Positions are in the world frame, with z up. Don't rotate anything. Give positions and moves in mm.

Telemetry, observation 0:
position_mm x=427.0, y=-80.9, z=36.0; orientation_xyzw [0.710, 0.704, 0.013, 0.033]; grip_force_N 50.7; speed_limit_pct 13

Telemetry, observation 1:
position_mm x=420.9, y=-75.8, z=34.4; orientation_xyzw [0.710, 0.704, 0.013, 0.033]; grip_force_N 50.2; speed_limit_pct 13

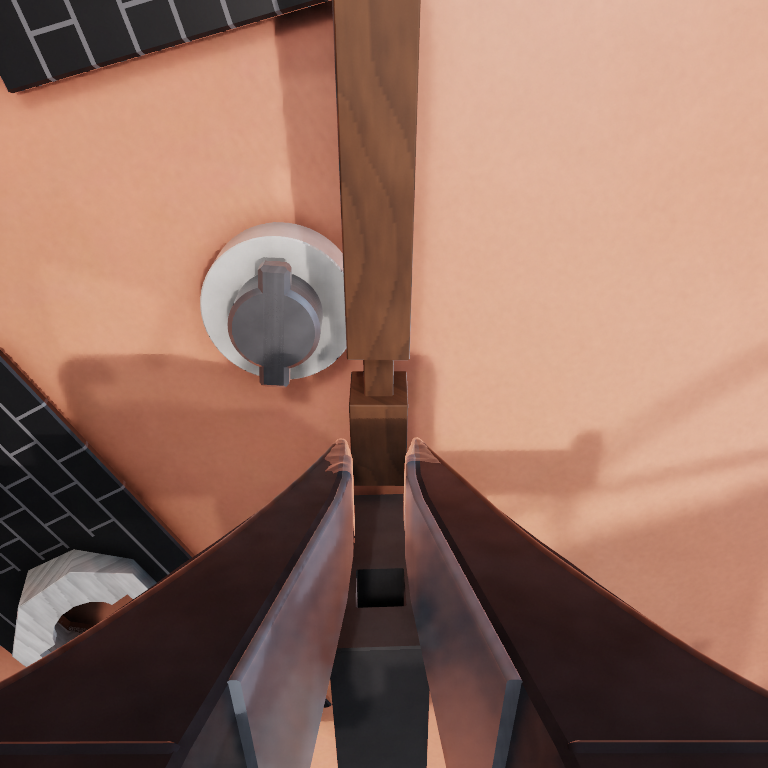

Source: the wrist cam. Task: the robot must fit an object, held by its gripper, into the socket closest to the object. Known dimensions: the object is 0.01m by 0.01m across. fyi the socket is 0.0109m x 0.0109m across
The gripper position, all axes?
x=420.9, y=-75.8, z=34.4

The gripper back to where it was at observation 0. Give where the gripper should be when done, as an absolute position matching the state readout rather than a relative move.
x=427.0, y=-80.9, z=36.0

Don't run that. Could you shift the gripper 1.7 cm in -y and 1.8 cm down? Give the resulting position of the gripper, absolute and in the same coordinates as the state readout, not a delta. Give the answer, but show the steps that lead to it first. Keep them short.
Now at x=420.9, y=-75.8, z=34.4
Move by x=0.0, y=-17.0, z=-18.0
x: 420.9 + 0.0 = 420.9
y: -75.8 - 17.0 = -92.8
z: 34.4 - 18.0 = 16.4
=> x=420.9, y=-92.8, z=16.4
